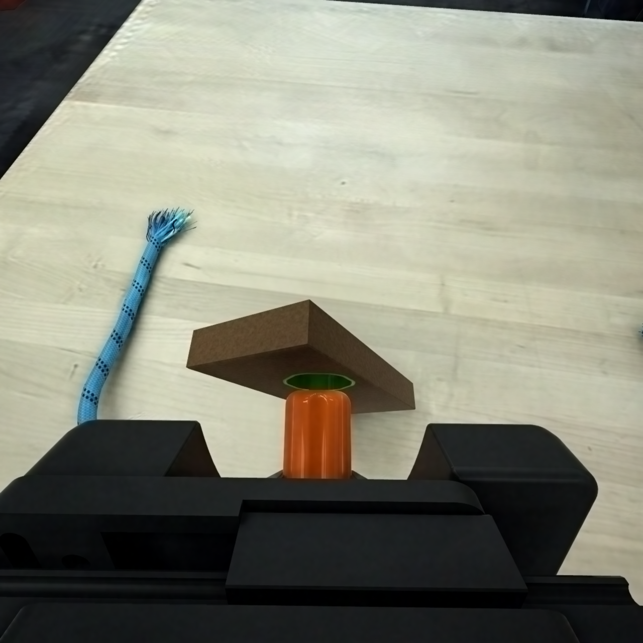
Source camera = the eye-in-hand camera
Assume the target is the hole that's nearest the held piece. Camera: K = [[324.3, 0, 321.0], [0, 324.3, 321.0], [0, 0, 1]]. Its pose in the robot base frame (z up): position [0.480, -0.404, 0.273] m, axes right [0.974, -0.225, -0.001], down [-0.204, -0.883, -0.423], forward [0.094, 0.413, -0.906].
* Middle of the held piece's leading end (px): (318, 390)
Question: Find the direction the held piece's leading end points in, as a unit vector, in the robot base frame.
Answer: [0.23, 0.95, 0.19]
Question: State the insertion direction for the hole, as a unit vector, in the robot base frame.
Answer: [0.24, 0.97, 0.00]
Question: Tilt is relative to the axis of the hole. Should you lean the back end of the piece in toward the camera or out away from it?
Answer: toward
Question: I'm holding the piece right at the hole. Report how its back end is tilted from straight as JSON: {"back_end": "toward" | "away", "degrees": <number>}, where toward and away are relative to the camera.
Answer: {"back_end": "away", "degrees": 11}
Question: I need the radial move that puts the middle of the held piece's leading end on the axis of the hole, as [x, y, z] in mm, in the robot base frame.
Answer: [-0.1, 0.0, -20.4]
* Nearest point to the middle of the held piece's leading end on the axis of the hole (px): (318, 399)
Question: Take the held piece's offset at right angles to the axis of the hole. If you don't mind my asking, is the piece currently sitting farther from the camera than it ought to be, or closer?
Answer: closer
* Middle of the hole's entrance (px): (319, 382)
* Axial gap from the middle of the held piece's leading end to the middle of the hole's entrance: 8.9 mm
